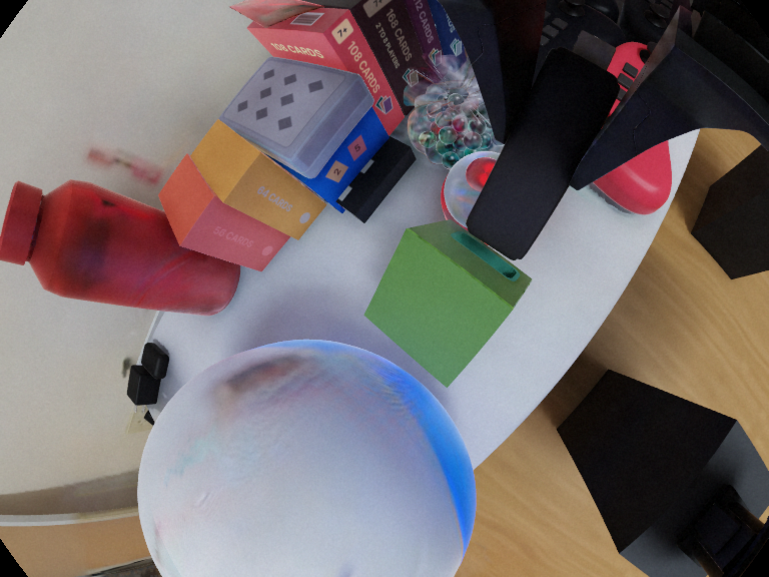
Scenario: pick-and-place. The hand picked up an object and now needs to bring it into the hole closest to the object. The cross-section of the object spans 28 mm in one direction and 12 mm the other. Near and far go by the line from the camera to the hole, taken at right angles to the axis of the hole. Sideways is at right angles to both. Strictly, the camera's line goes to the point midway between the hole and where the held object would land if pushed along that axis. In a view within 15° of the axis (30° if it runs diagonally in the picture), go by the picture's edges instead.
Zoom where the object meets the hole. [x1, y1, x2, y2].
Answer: [330, 0, 690, 360]
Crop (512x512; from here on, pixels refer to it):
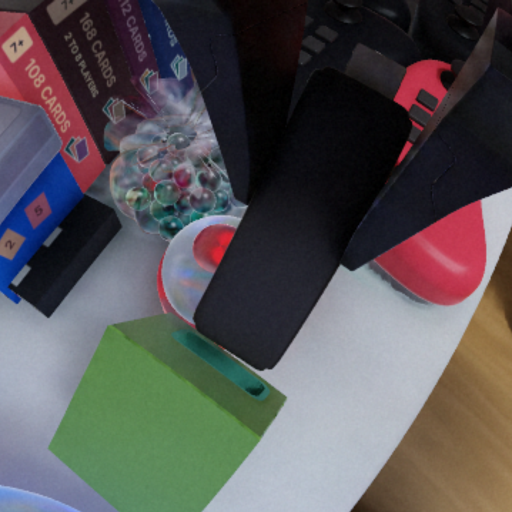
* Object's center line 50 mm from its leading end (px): (315, 195)

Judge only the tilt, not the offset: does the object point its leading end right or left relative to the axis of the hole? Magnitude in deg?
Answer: Right, 1.1 deg

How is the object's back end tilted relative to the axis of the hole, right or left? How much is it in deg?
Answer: Left, 1.1 deg
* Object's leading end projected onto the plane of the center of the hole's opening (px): (215, 370)
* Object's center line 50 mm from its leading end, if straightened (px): (318, 198)
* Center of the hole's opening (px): (222, 362)

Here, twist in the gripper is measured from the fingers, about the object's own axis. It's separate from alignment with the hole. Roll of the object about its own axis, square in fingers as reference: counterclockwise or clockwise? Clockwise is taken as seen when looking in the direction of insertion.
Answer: Counterclockwise

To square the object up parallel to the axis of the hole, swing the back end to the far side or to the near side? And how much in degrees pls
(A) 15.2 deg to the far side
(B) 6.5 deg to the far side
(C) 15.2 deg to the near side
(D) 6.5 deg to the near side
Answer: B

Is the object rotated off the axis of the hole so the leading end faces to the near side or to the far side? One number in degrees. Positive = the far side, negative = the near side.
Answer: 6.5
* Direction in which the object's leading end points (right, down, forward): [-0.31, 0.71, 0.63]

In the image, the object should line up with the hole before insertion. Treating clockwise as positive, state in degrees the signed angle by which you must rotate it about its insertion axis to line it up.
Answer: +7.9°
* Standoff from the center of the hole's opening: 9 mm
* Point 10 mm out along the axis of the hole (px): (238, 336)
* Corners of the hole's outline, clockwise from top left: (173, 337), (191, 331), (266, 386), (256, 398)

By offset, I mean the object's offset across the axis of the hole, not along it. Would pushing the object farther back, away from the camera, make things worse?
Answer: No

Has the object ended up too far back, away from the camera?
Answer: No
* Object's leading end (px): (230, 347)
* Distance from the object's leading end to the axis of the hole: 9 mm
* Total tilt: 6.6 deg
